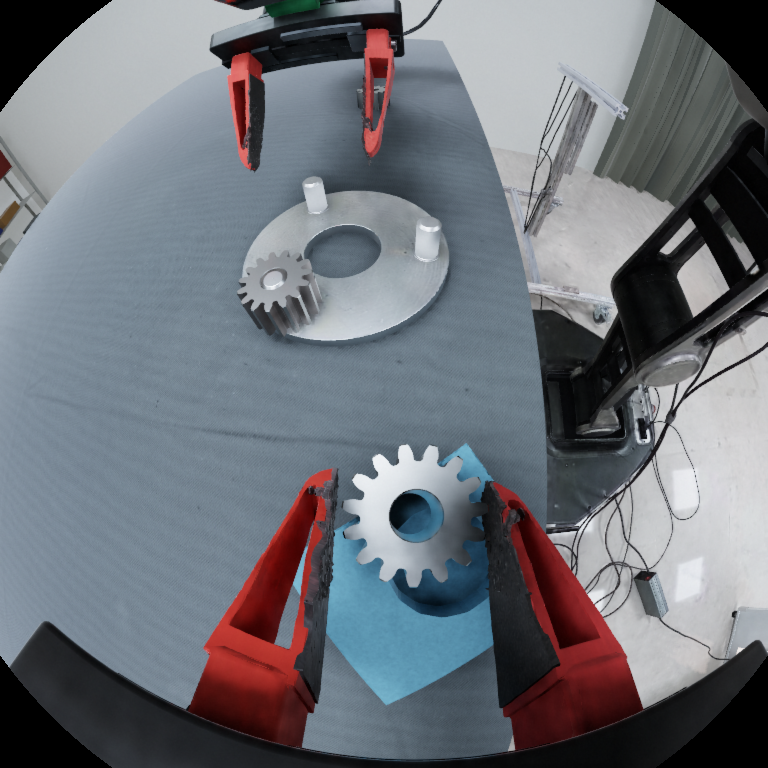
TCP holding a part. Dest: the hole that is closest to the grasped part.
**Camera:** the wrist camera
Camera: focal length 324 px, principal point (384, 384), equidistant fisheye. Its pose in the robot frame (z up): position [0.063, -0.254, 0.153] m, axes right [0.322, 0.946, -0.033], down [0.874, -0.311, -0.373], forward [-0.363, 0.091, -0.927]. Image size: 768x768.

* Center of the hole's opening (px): (446, 562)
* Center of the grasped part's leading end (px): (410, 513)
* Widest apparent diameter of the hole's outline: 119 px
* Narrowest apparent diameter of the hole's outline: 111 px
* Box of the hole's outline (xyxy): [386, 504, 503, 616]
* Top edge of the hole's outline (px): (445, 503)
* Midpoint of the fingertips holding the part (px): (415, 485)
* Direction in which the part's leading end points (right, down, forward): [0.01, 0.37, 0.93]
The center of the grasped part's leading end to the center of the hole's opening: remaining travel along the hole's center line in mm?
Hard to tell when looking along the axis: about 0 to 8 mm. A look from the side would settle it.
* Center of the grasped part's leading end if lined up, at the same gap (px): (448, 563)
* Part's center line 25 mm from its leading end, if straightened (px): (414, 515)
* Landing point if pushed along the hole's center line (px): (409, 513)
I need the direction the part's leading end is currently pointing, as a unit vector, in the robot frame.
[-0.02, -0.02, -1.00]
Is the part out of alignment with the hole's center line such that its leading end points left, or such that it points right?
Left
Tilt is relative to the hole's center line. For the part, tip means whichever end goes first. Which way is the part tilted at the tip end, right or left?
Left
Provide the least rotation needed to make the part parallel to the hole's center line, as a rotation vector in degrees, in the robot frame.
[1, -1, 0]
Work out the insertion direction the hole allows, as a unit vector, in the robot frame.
[0.00, 0.00, -1.00]
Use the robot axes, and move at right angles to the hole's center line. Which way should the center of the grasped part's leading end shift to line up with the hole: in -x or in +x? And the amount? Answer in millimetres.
+x, 22 mm
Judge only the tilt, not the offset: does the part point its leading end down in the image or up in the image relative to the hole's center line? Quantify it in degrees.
0°
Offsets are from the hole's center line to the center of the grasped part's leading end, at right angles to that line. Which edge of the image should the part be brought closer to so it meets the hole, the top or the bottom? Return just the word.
bottom
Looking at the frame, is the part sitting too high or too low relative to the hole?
Too high
